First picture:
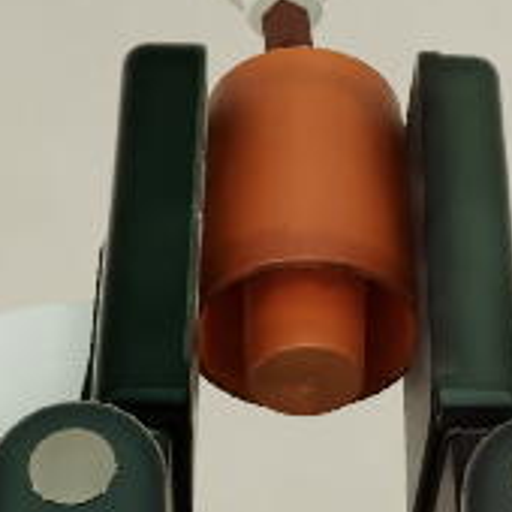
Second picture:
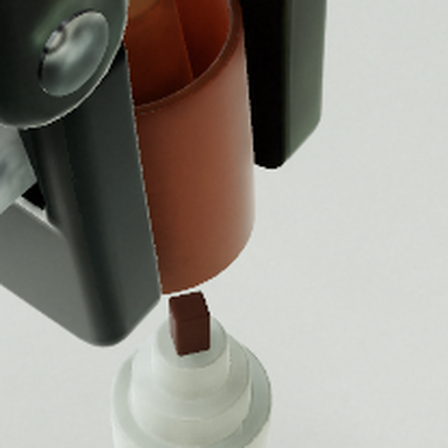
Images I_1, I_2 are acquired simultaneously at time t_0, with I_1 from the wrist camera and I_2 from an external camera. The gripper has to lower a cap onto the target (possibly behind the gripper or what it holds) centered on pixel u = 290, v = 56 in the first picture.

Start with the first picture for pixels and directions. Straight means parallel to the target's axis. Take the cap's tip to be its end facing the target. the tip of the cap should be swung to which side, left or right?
left
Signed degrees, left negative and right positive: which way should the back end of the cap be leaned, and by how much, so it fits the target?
+5°
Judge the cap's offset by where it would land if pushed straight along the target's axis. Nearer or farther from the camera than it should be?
nearer
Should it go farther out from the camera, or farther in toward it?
Farther out from the camera, 3 mm.
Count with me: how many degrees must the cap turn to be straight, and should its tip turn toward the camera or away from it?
4 degrees, toward the camera.
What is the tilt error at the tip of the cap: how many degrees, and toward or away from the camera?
4° away from the camera
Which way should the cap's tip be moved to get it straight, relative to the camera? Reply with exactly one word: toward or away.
toward
